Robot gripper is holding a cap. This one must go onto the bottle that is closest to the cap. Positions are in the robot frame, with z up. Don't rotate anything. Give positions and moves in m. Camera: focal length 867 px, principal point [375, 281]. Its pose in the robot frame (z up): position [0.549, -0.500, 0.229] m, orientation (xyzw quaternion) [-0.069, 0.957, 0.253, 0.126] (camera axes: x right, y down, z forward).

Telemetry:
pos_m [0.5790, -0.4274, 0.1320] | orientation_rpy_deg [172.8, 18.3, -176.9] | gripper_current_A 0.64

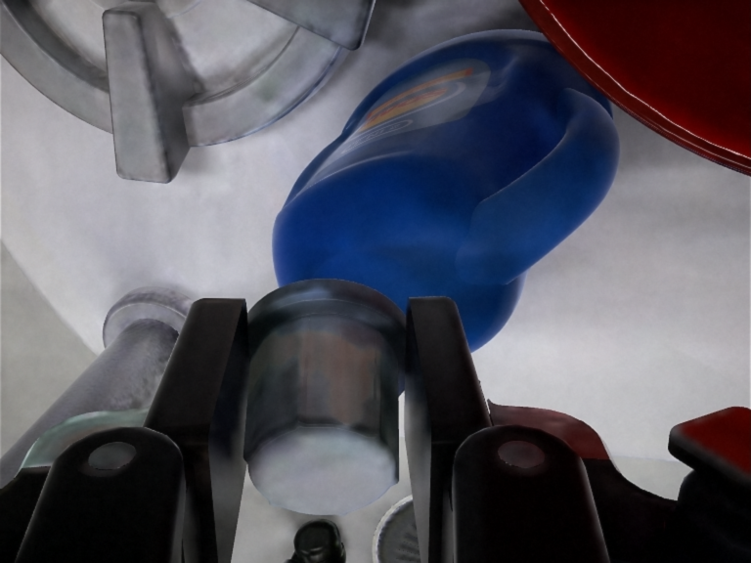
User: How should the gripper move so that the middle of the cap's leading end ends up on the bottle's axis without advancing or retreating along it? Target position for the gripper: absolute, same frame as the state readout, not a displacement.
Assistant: [0.5789, -0.4192, 0.1320]
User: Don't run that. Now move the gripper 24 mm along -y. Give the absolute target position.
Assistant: [0.5790, -0.4514, 0.1320]
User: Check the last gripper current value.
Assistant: 0.64 A
